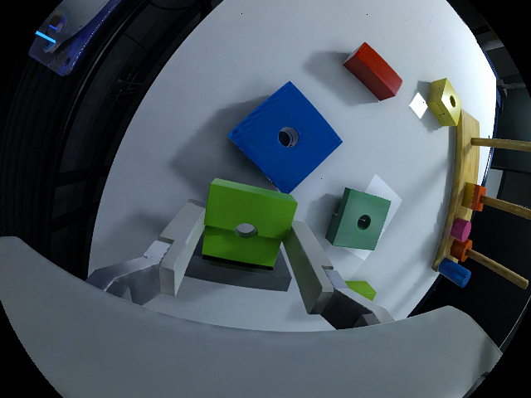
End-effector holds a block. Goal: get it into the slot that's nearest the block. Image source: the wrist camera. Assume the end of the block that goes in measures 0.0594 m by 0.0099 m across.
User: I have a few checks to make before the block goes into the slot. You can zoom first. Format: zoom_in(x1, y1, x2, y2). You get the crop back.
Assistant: zoom_in(160, 160, 290, 290)
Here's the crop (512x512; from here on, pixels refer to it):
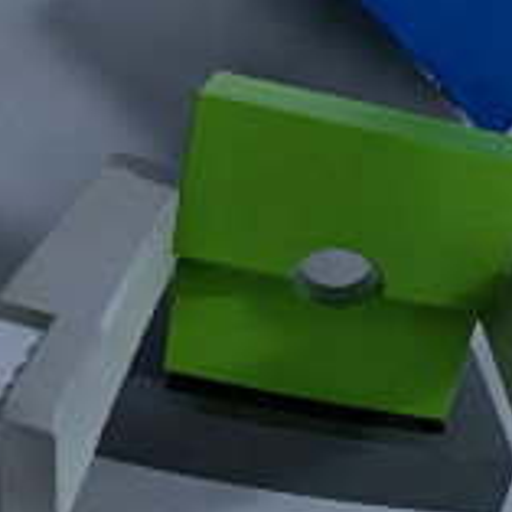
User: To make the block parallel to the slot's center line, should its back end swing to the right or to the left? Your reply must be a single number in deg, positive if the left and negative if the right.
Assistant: 1
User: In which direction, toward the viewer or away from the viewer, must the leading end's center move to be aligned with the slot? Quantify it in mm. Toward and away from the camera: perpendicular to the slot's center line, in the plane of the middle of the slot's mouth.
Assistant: Toward, 0.1 mm
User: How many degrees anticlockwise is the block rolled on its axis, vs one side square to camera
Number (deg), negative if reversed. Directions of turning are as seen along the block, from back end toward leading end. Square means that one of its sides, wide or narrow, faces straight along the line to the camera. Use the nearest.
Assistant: 5
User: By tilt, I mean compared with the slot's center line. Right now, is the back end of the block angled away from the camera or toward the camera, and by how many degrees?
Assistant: Toward the camera, 4 degrees
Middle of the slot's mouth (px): (305, 402)
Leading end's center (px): (306, 385)
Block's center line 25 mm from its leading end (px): (330, 281)
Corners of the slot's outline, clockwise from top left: (170, 364), (439, 410), (445, 435), (160, 388)
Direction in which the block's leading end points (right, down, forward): [-0.24, 0.94, 0.25]
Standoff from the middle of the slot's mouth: 4.2 mm
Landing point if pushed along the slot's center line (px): (303, 401)
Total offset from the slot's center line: 0.4 mm
